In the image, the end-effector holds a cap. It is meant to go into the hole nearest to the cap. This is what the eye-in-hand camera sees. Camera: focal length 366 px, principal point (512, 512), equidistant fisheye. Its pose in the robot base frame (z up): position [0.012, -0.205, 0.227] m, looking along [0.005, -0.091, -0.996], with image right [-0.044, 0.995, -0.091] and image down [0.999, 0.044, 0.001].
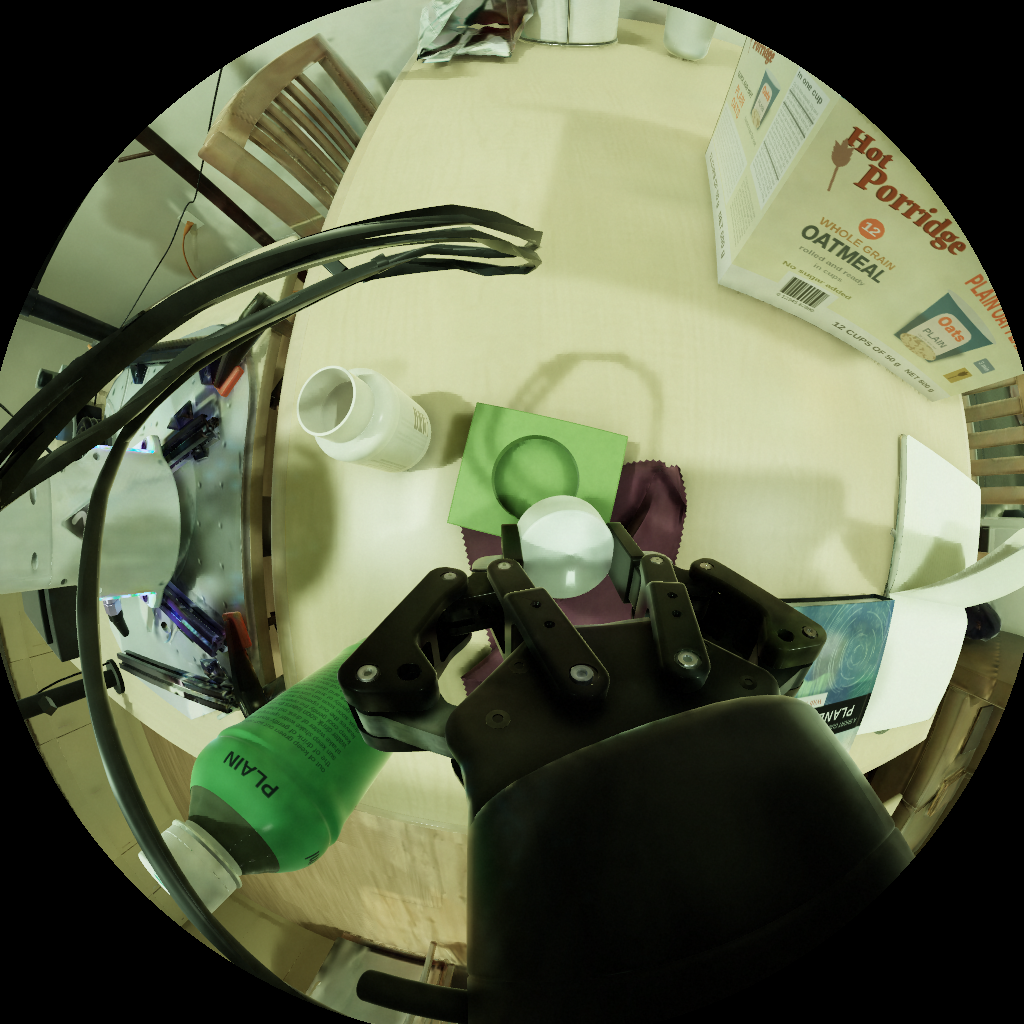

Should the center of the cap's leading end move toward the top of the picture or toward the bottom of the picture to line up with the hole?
up

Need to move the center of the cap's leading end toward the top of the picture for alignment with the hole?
yes

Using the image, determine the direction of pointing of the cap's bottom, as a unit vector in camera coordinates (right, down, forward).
[-0.04, -0.37, 0.93]

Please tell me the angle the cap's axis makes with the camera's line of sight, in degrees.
28 degrees

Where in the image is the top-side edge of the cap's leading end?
(563, 495)

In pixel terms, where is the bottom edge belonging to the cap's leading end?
(556, 578)

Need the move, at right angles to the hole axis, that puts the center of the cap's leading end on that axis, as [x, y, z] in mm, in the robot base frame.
[-30.6, -13.8, 0.0]

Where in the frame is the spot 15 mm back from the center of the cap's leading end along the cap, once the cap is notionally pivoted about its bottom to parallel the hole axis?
(561, 541)

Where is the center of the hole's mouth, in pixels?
(535, 478)

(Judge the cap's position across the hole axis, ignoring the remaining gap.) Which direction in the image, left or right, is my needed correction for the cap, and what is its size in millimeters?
Left, 12.4 mm

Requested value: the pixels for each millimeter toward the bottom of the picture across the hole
1.8

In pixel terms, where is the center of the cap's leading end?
(559, 539)

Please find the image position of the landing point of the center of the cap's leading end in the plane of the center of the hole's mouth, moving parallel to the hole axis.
(558, 535)

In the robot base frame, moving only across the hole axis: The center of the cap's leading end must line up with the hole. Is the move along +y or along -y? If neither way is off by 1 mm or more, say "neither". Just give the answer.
-y

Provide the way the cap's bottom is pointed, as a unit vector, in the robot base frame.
[-0.36, -0.14, -0.92]

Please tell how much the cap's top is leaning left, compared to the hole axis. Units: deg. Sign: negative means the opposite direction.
-7

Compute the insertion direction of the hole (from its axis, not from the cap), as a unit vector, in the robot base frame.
[0.00, 0.00, -1.00]

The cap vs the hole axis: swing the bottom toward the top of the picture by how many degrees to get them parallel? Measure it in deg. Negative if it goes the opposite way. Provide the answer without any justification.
-22

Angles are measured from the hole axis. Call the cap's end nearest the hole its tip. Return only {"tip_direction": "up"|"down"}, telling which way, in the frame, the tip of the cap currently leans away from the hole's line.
{"tip_direction": "up"}

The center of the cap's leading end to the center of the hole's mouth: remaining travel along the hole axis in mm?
Hard to tell from nearly end-on: about 14 to 35 mm. A side view would settle it.

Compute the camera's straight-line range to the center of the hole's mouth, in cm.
19.9 cm

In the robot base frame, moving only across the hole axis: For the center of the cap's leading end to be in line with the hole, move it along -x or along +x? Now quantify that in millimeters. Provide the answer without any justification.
-x, 30.6 mm
